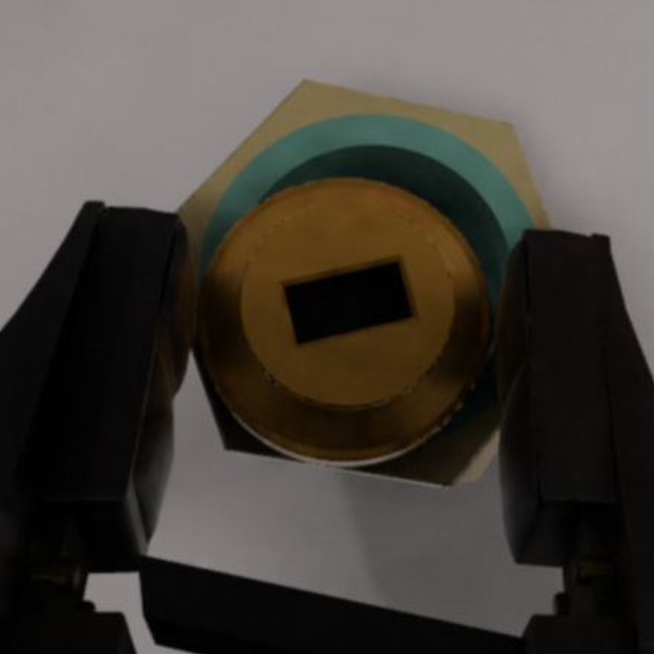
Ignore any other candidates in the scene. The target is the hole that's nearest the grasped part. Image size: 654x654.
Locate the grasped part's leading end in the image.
(346, 327)
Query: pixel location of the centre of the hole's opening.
(376, 277)
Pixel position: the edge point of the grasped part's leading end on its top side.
(350, 197)
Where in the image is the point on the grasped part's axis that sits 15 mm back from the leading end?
(348, 304)
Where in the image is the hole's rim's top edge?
(379, 144)
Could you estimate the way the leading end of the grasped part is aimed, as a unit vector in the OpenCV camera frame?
[-0.16, 0.25, 0.96]
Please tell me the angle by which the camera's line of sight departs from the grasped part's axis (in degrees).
13°
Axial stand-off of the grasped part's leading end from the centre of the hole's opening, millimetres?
Can't tell exactly when looking along the axis: probably 0 to 7 mm. A side view would settle it.
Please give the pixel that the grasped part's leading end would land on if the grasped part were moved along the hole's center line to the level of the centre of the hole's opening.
(346, 329)
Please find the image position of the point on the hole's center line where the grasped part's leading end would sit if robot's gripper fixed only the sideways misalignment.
(377, 274)
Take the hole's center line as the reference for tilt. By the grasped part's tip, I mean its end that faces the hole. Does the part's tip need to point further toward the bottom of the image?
No
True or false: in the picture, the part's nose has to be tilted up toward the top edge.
True
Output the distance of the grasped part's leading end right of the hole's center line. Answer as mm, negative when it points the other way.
-4.6
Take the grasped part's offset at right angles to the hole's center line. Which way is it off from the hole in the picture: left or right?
Left
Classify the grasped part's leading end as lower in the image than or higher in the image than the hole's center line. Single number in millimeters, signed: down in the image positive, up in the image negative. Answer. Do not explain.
8.6
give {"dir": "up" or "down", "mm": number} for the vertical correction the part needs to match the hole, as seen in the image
{"dir": "up", "mm": 8.6}
